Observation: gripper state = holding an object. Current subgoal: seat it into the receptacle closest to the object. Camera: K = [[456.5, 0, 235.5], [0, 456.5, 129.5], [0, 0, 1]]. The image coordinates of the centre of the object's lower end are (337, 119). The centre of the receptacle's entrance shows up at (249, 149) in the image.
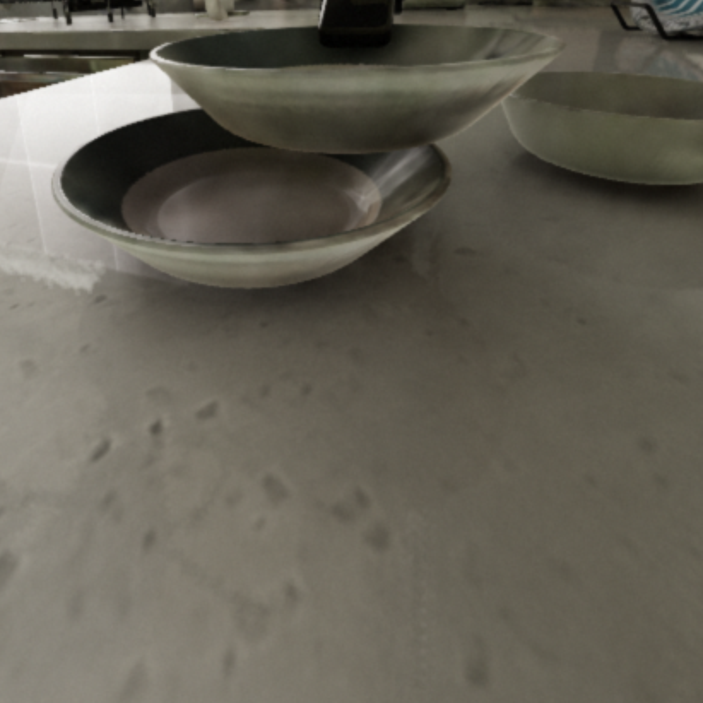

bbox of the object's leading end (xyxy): [224, 94, 463, 160]
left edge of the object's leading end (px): (224, 121)
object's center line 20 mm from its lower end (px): (338, 38)
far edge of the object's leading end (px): (328, 94)
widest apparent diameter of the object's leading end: 238 px
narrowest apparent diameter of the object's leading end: 66 px
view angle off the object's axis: 74.2 degrees
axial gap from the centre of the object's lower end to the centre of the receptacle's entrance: 4.9 mm
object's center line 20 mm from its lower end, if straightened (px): (338, 38)
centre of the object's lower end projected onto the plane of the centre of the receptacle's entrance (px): (336, 138)
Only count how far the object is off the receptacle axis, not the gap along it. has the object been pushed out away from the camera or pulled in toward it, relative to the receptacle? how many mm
pushed out away from the camera, 8.2 mm
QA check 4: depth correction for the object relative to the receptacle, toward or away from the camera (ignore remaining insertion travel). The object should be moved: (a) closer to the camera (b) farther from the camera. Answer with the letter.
a
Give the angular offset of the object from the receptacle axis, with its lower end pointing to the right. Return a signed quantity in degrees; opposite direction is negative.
0.4
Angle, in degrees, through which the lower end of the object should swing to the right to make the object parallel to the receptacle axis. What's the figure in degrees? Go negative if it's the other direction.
-0.4
